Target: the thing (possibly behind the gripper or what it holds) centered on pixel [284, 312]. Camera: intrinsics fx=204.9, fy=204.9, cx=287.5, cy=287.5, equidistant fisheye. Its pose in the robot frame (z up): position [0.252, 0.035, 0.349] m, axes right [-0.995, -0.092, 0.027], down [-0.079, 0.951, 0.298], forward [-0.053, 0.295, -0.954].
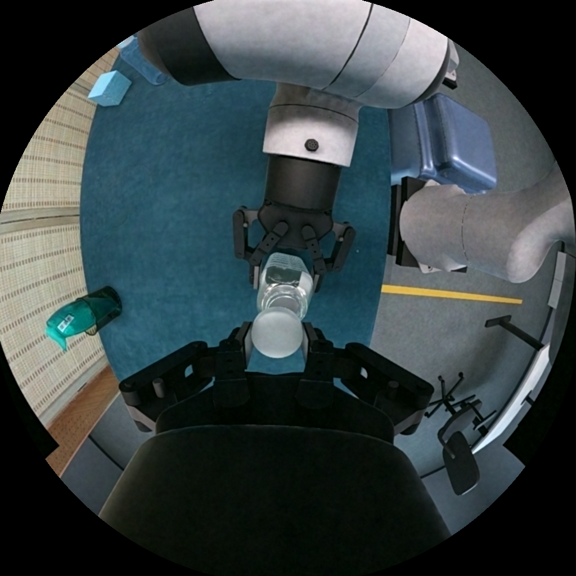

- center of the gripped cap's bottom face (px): (277, 330)
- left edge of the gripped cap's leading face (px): (252, 329)
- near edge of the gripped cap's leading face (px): (277, 306)
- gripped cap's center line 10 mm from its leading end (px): (277, 335)
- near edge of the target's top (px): (284, 295)
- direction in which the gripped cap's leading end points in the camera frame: [-0.03, -0.22, 0.98]
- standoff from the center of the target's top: 27.6 mm
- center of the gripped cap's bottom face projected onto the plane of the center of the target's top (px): (277, 315)
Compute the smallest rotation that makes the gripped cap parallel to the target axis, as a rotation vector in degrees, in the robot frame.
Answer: [-5, 0, 0]
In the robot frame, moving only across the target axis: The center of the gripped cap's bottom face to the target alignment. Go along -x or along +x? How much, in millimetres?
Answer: 5.9 mm -x
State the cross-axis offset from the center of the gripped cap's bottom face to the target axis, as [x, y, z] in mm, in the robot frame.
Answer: [-5.9, -3.1, 0.0]
